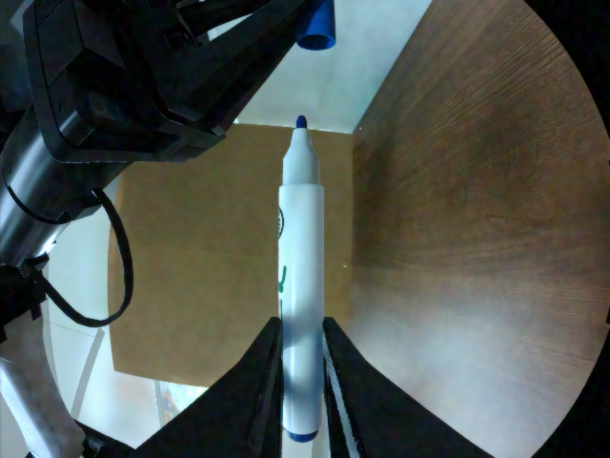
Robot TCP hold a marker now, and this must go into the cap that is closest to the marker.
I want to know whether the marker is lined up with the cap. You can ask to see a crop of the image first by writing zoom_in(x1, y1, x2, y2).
zoom_in(210, 0, 450, 240)
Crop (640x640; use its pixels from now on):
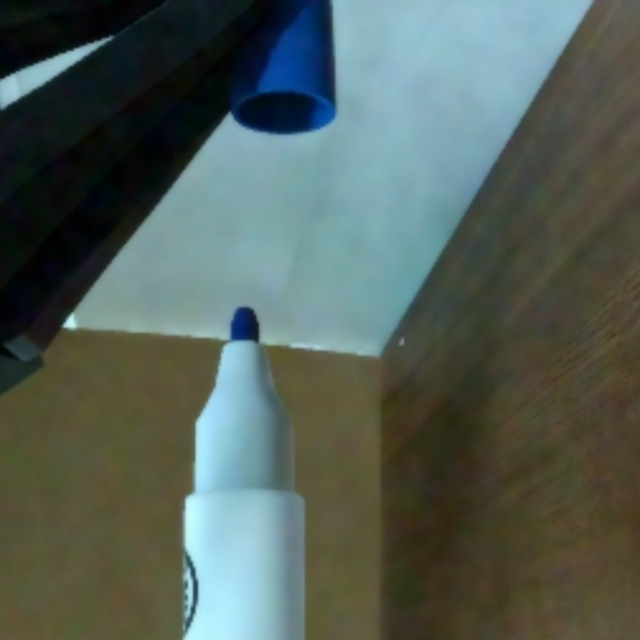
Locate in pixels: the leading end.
(244, 306)
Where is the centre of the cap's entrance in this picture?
(283, 113)
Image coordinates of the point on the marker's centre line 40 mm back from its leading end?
(244, 594)
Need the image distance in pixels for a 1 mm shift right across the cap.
6.9
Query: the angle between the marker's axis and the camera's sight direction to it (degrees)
64.4 degrees
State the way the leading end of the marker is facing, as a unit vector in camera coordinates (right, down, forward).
[0.00, -1.00, 0.02]
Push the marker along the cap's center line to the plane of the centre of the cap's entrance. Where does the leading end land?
(246, 113)
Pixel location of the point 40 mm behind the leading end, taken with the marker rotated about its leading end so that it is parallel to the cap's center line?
(242, 589)
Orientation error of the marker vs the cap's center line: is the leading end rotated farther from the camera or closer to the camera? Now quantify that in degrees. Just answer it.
farther, 13.4 degrees
